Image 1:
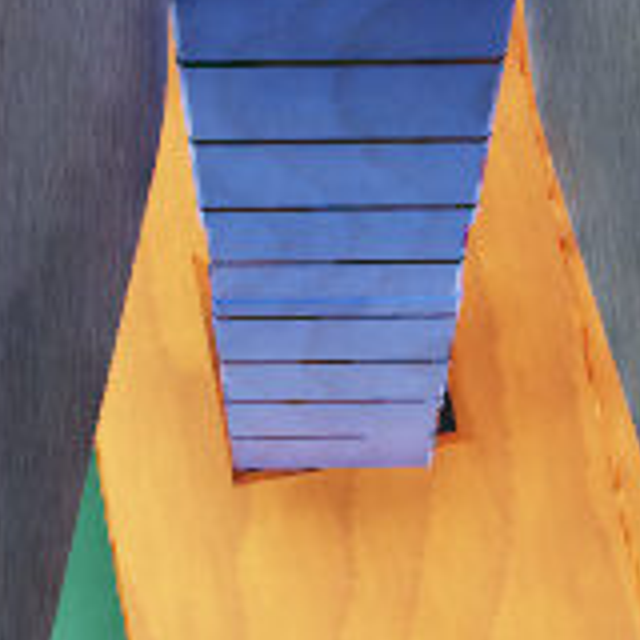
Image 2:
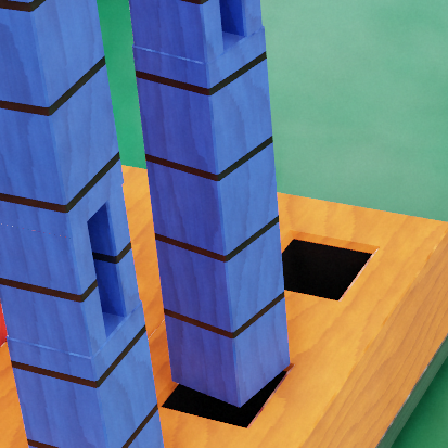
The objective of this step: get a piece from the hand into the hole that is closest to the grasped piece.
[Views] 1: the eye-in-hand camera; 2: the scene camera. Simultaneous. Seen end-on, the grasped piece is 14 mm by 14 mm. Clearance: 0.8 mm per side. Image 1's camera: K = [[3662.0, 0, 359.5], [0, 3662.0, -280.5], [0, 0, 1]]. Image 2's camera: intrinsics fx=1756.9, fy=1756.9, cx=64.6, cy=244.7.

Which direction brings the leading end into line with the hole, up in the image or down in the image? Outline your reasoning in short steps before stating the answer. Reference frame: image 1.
Leading end at [331, 370], hole at [331, 344]
Gap along the axis ≈ 0.9 mm
Pushed straight in, it lands at [331, 372]
Its miss has a component of 28.7 px down in the image
Scale that way ≈ 13.76 px/mm
Offset = 28.7 / 13.76 = 2.1 mm
Answer: up
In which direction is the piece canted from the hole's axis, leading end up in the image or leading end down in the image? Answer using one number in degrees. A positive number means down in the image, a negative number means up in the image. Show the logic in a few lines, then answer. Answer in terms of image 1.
Leading end at [331, 370]
50 mm back along its center line: [334, 218]
If it were straight, that would be at [325, 185]
The difference has a component of 33.0 px down in the image
At about 16.52 px/mm, that's 33.0 / 16.52 = 2.0 mm
Its top leans asin(2.0 / 50) = 2° that way, so its leading end points up in the image
Answer: -2
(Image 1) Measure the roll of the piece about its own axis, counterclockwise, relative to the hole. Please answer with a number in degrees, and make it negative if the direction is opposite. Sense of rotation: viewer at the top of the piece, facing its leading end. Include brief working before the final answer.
Across its leading end, its midline runs from [233, 371] to [429, 369]
Matched to the hole, that would run from [235, 389] to [427, 351]
So it's rolled about 10° clockwise
Answer: -10
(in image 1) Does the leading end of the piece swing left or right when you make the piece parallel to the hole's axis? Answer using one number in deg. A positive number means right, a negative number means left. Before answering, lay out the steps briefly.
Leading end at [331, 370]
50 mm back along its center line: [334, 218]
If it were straight, that would be at [325, 185]
The difference has a component of 8.4 px right
At about 16.96 px/mm, that's 8.4 / 16.96 = 0.5 mm
Its top leans asin(0.5 / 50) = 1° that way, so its leading end points left
Answer: 1
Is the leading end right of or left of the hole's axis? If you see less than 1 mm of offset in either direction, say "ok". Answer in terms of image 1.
ok
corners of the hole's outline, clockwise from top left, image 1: [199, 256], [419, 213], [466, 433], [240, 478]
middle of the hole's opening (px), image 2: [223, 384]
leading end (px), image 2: [231, 373]
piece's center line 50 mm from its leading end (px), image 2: [204, 99]
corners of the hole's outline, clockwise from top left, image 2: [201, 345], [290, 365], [247, 426], [156, 403]
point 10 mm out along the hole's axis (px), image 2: [217, 335]
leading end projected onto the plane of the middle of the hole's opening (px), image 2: [231, 377]
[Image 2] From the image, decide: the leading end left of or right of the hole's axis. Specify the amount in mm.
right, 1.4 mm
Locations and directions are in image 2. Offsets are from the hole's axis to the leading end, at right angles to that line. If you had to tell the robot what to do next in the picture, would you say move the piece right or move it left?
I'd say move it left.
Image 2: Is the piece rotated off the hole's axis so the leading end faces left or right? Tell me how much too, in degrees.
left, 1 degree
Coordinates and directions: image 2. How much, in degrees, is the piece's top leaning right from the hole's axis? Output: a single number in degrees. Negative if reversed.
1
